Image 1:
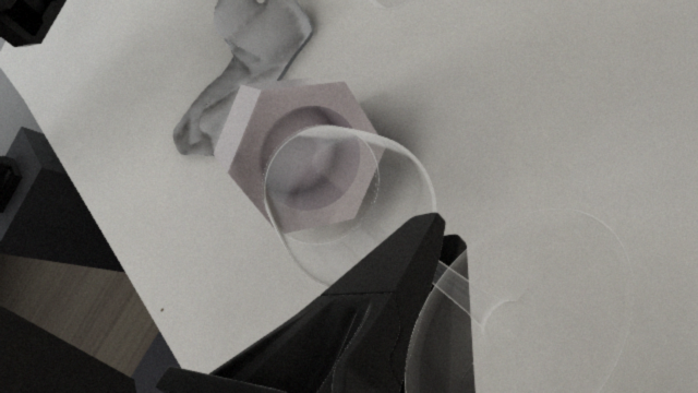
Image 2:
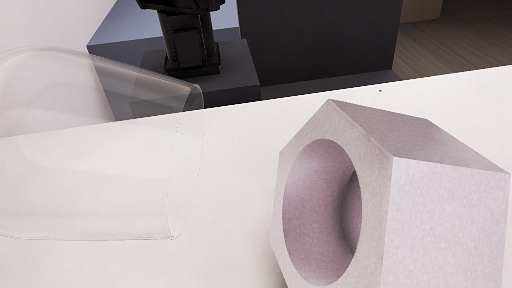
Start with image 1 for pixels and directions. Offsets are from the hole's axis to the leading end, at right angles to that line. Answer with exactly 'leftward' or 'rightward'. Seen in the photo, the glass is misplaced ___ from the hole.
leftward
